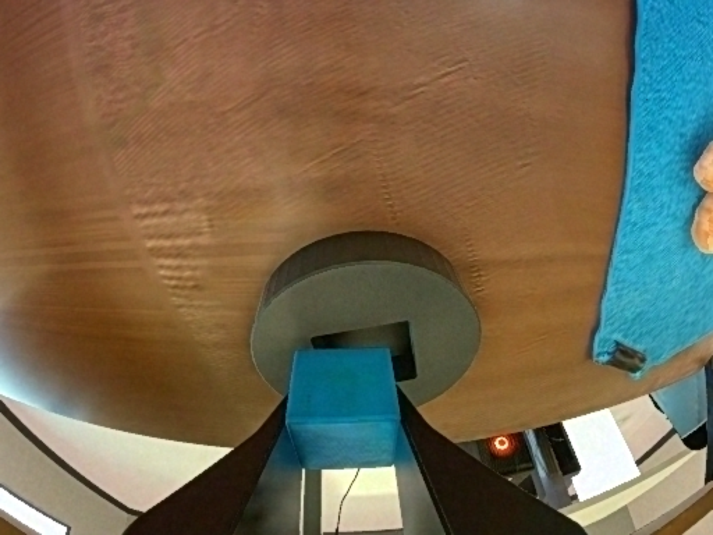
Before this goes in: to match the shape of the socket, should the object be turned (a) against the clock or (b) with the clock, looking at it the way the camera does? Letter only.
a
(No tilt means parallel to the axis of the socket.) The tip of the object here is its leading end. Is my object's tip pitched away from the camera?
Yes.
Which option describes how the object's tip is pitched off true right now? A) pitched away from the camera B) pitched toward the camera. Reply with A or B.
A
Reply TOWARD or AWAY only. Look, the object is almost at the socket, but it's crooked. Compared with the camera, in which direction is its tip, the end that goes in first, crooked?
AWAY
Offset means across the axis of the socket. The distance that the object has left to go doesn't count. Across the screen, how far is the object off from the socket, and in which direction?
8.7 mm to the left
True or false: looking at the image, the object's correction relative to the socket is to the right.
True
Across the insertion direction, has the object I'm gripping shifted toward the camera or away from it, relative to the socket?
It has shifted toward the camera.
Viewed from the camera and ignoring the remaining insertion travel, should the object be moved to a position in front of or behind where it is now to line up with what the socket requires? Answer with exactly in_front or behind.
behind
